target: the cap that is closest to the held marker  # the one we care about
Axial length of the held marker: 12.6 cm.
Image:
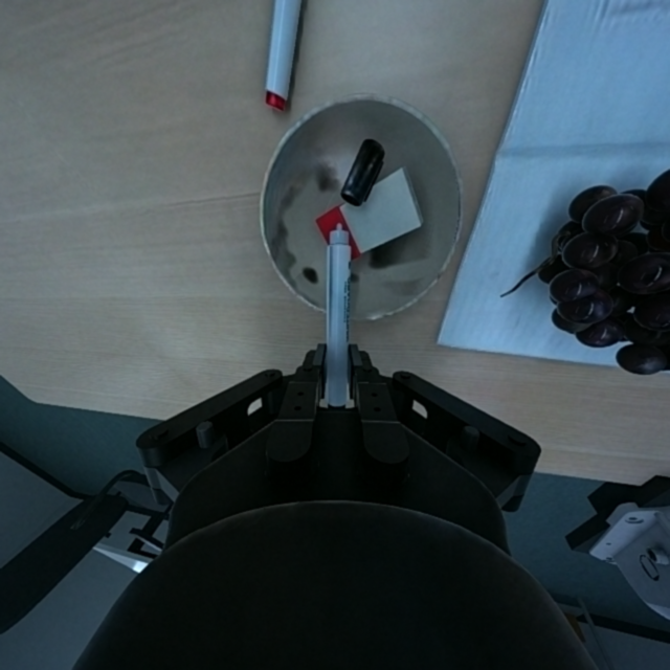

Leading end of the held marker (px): (339, 223)
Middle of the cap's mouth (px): (350, 200)
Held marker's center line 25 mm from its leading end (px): (338, 265)
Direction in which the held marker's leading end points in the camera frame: [0.01, -0.98, -0.22]
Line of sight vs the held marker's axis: 76°
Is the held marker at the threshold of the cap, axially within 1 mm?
No
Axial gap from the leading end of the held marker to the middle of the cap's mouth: 15.9 mm
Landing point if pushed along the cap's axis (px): (351, 197)
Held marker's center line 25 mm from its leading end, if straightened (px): (322, 261)
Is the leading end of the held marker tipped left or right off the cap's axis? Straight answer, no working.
Left
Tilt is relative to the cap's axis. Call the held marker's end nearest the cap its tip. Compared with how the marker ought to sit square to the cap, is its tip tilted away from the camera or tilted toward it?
Away from the camera
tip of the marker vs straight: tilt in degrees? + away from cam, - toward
+3°
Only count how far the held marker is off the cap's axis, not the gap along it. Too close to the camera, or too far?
Too close.
